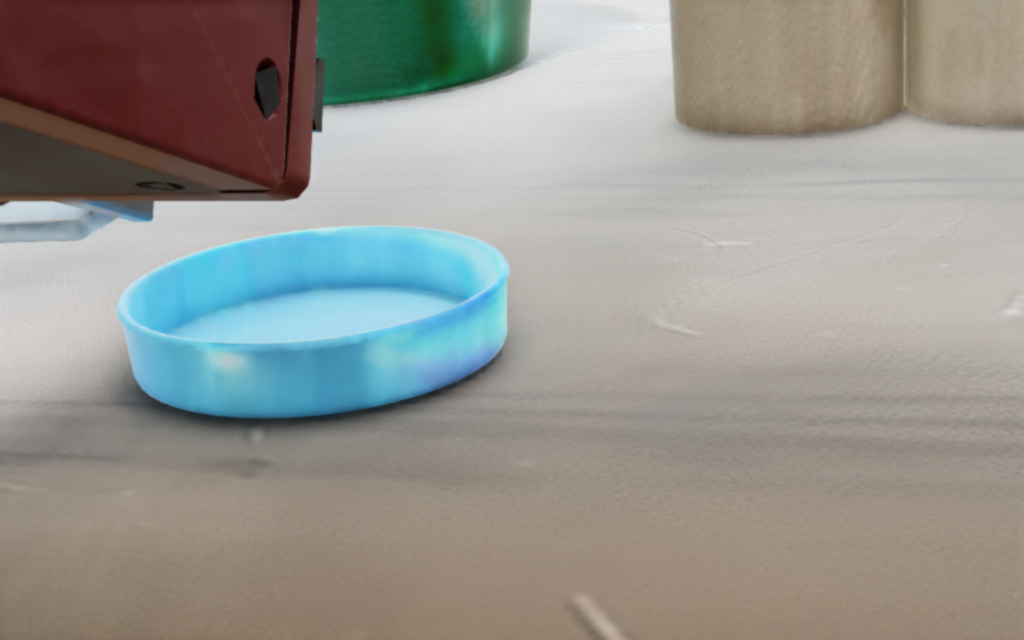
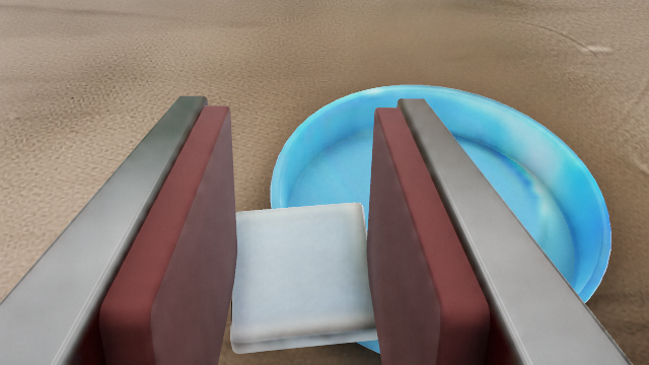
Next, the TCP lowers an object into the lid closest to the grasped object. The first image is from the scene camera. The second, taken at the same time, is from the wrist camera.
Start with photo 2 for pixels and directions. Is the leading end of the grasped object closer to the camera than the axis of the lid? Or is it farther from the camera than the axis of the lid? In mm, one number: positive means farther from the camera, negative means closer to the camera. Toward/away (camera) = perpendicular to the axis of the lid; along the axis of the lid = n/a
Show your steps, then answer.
Photo 2: leading end at (303,277), lid at (437,189)
Photo 1: leading end at (55,223), lid at (314,278)
Let g be the gap along the axis, d the offset away from photo 2's camera, and s the offset to the right in photo 2
s ≈ -19.6 mm
In photo 2 it looks -16.6 mm out along the axis: 0.68 g + 0.73 d + 0.09 s = -16.6
In photo 1 it looks 13.2 mm out along the axis: 0.96 g + 0.23 d - 0.17 s = 13.2
Solving: g = 19.5 mm, d = -38.5 mm
Answer: -38.5
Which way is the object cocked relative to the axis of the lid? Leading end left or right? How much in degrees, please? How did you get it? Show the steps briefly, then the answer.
Leading end at (303,277)
10 mm back along its center line: (302,234)
If it were straight, that would be at (302,234)
The difference has a component of 0.4 px left
At about 7.79 px/mm, that's 0.4 / 7.79 = 0.1 mm
Its upper end leans asin(0.1 / 10) = 1° that way, so its leading end points right
Answer: 1° right
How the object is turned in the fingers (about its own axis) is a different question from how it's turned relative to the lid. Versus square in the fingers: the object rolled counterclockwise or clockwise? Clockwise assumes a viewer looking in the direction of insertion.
counterclockwise
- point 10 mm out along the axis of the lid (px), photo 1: (307,223)
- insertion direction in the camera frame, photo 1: [0.08, 0.95, 0.32]
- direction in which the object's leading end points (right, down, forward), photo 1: [0.08, 0.95, 0.31]
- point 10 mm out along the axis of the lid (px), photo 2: (446,154)
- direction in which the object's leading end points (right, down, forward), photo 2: [-0.02, 0.67, 0.74]
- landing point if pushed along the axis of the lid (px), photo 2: (303,341)
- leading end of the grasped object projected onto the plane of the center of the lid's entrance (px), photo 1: (76,340)
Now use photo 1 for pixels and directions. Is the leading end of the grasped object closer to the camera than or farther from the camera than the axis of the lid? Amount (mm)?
16.2 mm closer
